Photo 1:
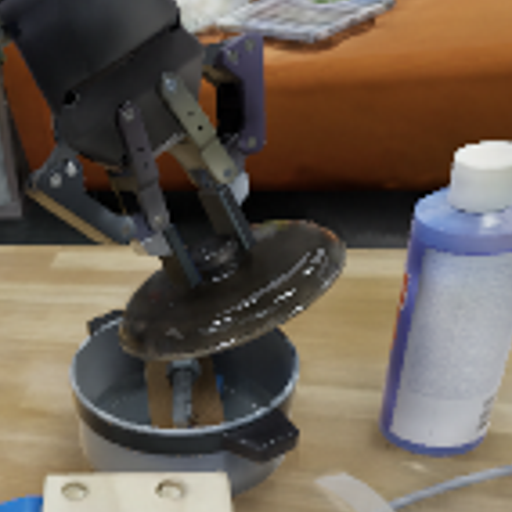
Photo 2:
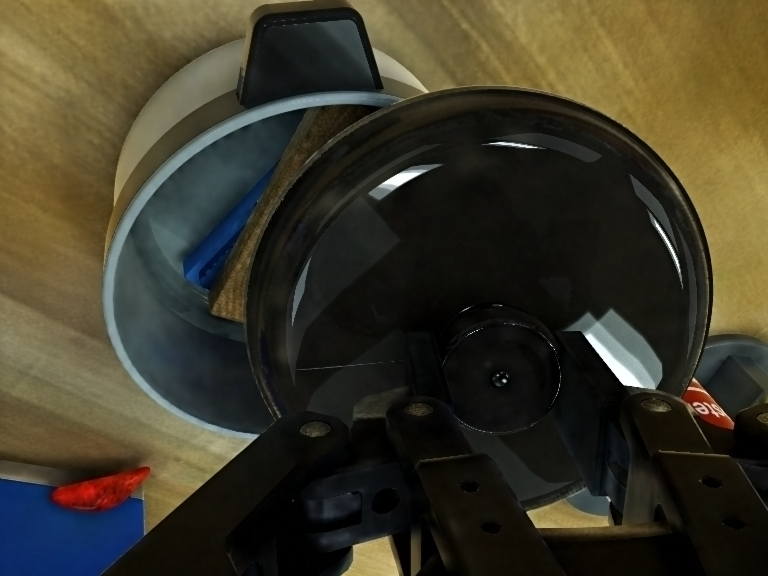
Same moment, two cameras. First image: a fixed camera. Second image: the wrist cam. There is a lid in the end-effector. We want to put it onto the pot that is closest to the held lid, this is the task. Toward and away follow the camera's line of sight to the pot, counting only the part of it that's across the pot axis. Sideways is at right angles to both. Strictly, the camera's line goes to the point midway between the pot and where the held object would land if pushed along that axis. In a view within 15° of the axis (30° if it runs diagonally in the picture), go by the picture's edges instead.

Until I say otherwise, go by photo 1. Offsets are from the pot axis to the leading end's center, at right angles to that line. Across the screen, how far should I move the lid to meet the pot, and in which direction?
24.0 mm to the left
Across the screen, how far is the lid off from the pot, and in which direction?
24.0 mm to the right
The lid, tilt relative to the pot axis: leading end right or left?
right
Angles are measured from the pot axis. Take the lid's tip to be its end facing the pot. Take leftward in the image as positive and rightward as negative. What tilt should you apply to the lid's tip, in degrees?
21.3°
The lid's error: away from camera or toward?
Away from the camera.
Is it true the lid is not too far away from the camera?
No
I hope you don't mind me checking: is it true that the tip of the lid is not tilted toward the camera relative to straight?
No
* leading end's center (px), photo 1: [224, 295]
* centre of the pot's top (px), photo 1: [179, 362]
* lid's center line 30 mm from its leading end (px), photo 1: [204, 251]
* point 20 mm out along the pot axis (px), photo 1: [178, 334]
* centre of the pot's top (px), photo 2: [329, 297]
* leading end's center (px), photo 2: [476, 321]
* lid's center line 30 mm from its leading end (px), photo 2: [496, 375]
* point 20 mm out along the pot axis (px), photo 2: [345, 341]
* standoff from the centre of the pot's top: 28.0 mm
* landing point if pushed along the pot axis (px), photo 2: [441, 263]
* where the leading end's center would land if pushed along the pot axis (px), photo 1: [223, 335]
